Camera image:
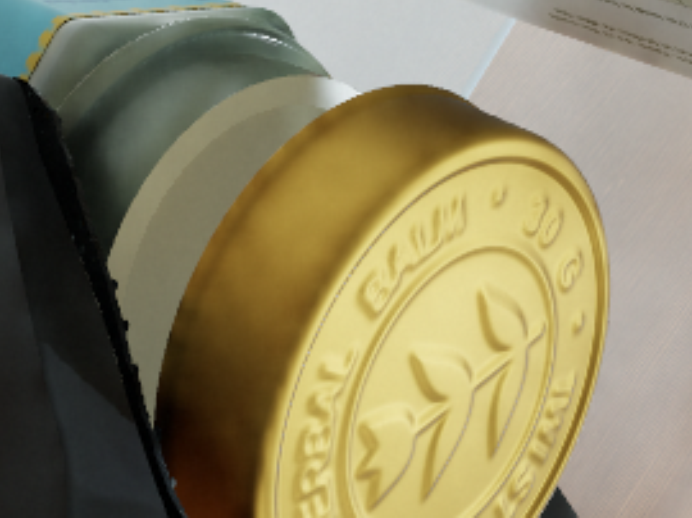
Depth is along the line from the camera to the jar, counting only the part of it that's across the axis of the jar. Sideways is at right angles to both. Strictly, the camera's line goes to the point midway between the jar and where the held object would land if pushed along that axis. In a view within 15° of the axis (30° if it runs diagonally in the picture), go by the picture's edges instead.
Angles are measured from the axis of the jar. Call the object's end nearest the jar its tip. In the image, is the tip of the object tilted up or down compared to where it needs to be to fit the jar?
up
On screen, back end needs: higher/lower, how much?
Higher, 1.5°
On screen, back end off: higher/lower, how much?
Lower, 1.5°
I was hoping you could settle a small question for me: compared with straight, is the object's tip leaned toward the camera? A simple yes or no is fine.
Yes
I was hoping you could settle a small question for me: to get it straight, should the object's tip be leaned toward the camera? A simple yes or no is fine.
No
